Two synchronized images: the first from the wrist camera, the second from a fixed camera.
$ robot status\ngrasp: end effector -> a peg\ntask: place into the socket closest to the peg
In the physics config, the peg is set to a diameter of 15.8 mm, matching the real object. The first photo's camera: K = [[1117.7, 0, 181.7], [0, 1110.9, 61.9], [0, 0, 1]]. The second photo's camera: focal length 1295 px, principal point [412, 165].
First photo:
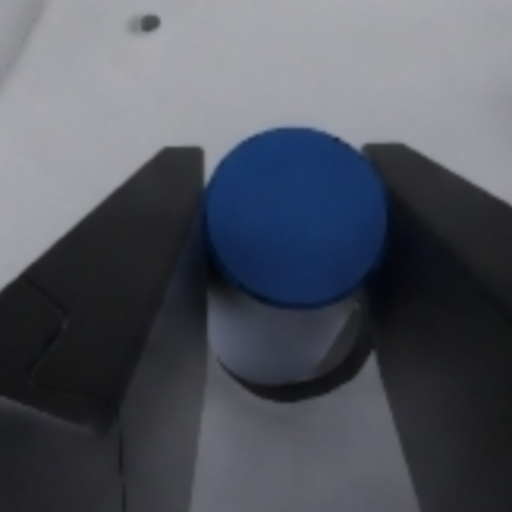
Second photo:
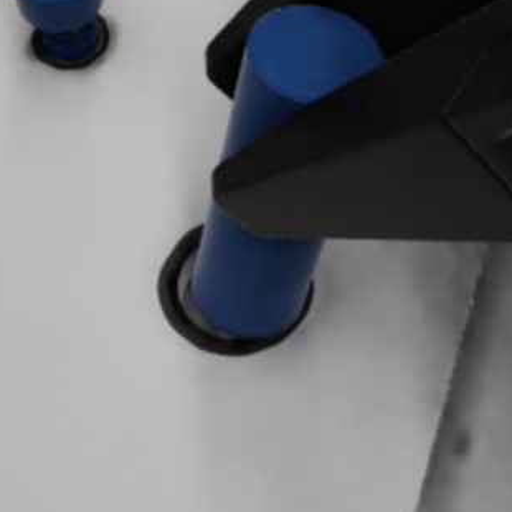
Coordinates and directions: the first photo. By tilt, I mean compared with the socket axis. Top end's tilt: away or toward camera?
toward
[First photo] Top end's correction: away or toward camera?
away
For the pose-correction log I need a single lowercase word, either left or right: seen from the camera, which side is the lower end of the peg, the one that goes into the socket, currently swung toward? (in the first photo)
left
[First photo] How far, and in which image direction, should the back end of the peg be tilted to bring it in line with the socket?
7° to the left
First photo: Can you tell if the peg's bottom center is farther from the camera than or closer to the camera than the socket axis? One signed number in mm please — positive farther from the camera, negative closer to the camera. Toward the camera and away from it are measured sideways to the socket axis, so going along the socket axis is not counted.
-0.6
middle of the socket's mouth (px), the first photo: [292, 316]
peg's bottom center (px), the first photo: [269, 320]
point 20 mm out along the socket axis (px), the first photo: [270, 251]
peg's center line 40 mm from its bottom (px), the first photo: [289, 241]
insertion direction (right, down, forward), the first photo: [0.20, 0.55, 0.81]
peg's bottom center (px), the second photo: [247, 292]
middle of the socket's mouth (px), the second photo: [237, 283]
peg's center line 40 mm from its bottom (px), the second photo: [301, 106]
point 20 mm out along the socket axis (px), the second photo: [232, 222]
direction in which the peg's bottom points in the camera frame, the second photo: [-0.25, 0.62, 0.74]
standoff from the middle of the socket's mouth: 2.7 mm
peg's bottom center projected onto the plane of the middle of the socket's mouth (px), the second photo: [247, 300]
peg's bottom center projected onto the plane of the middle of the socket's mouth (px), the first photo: [272, 327]
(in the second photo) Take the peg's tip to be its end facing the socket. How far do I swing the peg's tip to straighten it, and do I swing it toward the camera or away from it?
10°, away from the camera
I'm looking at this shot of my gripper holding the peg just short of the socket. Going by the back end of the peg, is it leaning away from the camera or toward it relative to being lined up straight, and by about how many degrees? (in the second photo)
Away from the camera, 10°
